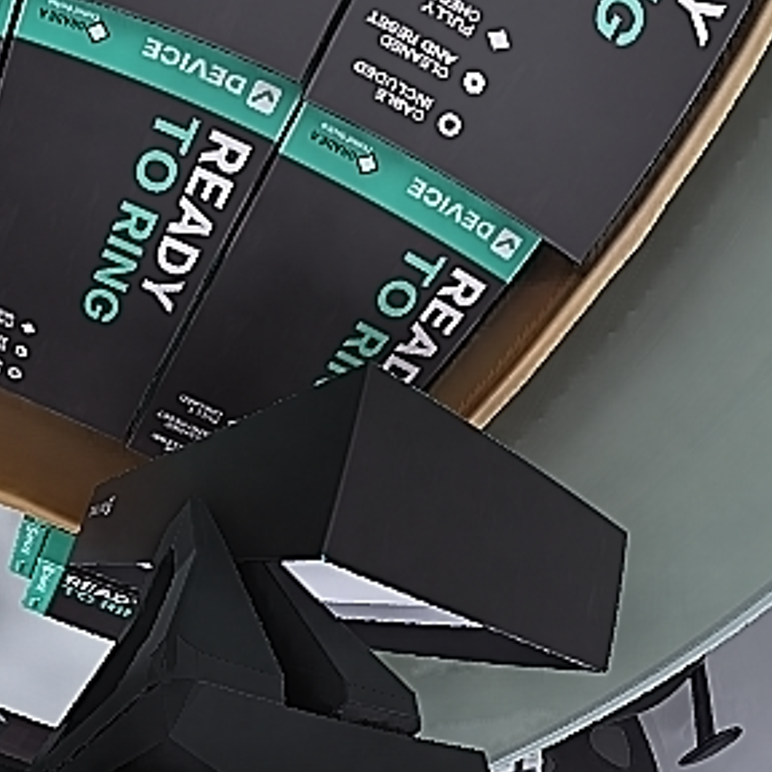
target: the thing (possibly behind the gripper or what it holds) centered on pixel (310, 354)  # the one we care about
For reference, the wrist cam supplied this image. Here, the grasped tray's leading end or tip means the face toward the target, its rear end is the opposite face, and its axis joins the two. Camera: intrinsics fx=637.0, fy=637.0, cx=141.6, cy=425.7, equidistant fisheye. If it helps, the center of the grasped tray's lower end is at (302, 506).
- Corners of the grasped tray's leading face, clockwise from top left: (96, 484), (369, 357), (629, 531), (275, 559)
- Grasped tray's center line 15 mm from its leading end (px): (290, 547)
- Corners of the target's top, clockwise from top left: (308, 90), (547, 233), (301, 525), (123, 449)
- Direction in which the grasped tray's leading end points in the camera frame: [0.33, -0.89, 0.31]
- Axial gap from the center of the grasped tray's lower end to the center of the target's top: 80 mm
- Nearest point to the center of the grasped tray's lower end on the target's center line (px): (303, 492)
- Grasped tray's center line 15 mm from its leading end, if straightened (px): (299, 540)
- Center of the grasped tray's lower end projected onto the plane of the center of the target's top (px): (309, 367)
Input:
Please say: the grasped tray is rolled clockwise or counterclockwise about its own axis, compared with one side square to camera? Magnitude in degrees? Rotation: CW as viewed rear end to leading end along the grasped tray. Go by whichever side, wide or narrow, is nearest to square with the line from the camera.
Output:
30° clockwise
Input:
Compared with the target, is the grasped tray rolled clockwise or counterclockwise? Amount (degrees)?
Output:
8° clockwise
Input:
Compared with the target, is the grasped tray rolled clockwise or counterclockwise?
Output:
Clockwise
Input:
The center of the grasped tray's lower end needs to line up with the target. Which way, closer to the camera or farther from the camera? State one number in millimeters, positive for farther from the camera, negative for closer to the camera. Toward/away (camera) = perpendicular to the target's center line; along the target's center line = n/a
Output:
-7
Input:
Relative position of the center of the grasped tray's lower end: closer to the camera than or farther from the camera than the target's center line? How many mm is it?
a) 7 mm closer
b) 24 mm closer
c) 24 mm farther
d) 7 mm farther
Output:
d
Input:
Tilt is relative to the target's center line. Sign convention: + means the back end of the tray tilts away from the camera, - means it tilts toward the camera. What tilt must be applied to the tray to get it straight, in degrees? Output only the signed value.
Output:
-26
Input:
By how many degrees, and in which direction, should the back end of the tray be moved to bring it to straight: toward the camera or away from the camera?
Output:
26°, toward the camera
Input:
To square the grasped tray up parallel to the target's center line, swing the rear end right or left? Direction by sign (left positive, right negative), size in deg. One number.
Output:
-11
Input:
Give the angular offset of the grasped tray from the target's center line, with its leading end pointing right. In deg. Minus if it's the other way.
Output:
11
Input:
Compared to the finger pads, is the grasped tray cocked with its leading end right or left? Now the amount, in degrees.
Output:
0°
